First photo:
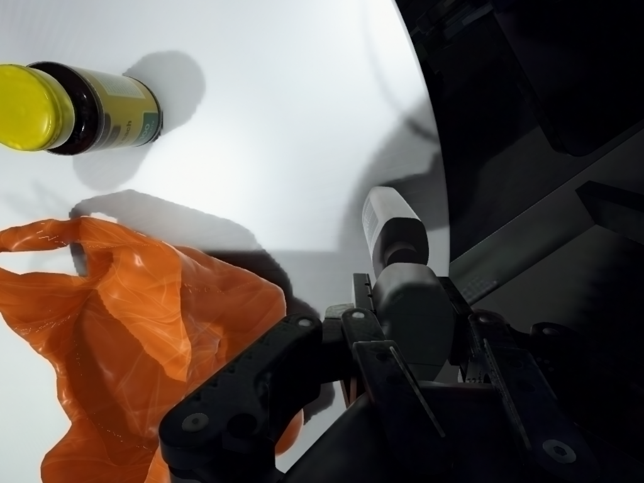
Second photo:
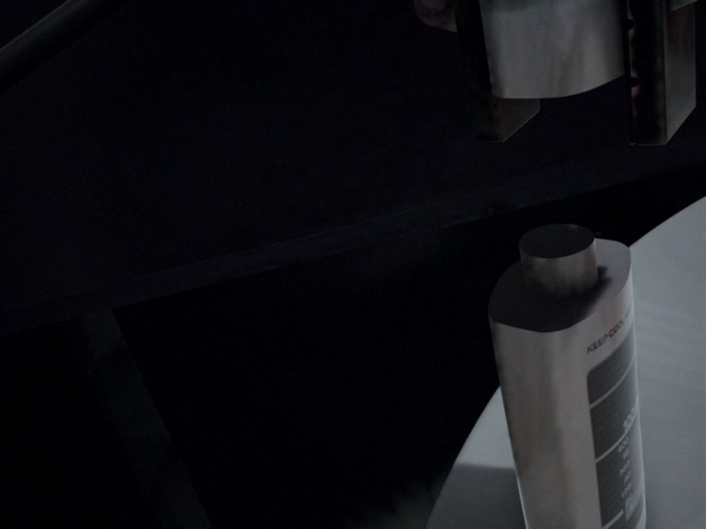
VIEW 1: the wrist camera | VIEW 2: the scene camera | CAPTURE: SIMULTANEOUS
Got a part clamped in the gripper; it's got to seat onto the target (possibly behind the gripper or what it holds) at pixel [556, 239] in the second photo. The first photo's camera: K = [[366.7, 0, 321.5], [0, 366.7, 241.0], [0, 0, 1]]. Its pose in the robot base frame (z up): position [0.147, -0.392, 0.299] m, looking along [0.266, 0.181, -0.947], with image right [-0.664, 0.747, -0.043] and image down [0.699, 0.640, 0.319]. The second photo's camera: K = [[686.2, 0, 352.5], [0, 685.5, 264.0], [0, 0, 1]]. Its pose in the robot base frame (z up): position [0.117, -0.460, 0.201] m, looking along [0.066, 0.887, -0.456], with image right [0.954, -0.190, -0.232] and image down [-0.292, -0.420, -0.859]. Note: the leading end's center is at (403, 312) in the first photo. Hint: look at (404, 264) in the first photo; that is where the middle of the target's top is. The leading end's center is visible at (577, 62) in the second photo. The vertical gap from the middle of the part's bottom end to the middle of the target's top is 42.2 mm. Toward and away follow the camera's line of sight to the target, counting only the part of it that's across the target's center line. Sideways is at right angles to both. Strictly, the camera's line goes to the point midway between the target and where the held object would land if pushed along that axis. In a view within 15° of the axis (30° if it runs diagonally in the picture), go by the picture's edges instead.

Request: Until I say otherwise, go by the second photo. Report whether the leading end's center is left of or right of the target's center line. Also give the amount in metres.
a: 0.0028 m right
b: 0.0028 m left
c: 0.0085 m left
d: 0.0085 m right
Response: d
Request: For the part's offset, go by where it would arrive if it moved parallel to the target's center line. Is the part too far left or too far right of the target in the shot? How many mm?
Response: Right, 8.5 mm
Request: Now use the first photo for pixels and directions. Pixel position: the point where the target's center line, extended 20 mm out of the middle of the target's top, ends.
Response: (411, 280)
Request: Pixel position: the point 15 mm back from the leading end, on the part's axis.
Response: (409, 331)
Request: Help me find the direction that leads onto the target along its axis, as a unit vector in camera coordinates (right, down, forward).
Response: [0.04, -0.32, 0.95]
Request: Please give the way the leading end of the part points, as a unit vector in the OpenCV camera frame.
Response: [0.04, -0.31, 0.95]
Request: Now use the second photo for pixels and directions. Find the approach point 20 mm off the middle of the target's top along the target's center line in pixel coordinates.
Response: (547, 164)
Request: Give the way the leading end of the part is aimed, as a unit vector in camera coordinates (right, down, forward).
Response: [0.24, 0.86, 0.46]
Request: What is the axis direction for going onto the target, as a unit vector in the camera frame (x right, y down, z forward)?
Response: [0.23, 0.86, 0.46]
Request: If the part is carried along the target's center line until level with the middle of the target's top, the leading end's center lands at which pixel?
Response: (591, 232)
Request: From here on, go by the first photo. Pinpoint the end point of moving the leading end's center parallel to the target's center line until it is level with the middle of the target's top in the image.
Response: (390, 272)
